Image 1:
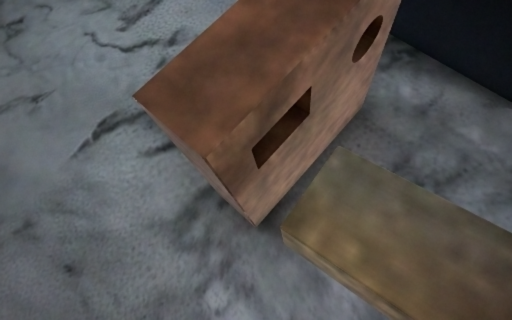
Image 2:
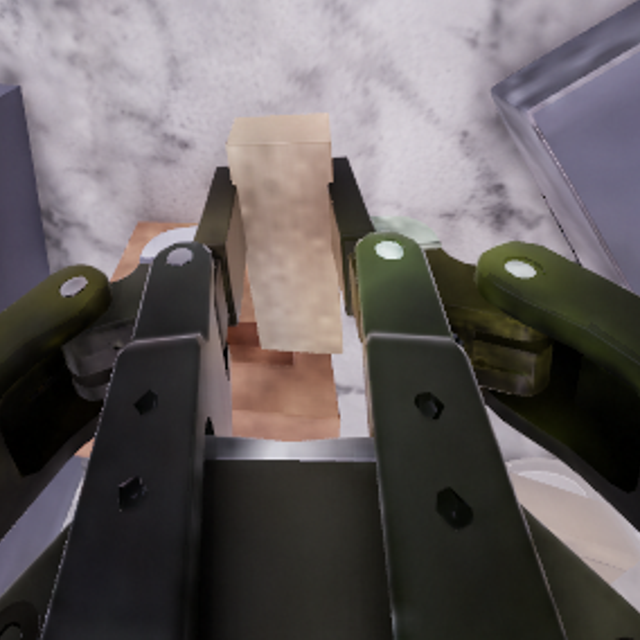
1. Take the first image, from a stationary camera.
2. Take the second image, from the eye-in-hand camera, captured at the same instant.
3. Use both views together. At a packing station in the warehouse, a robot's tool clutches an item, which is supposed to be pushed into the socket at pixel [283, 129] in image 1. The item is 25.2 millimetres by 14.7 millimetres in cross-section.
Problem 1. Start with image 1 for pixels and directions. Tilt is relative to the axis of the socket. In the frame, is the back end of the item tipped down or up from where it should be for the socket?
up
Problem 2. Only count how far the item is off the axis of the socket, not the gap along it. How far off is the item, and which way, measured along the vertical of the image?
10.4 mm toward the bottom
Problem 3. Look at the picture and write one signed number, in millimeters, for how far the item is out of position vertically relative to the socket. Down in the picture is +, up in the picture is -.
+10.4 mm
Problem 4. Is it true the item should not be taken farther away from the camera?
No
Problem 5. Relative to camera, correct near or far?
Far
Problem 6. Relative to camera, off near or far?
Near
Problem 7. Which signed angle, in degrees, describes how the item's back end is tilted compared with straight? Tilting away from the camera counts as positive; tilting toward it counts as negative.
-3°
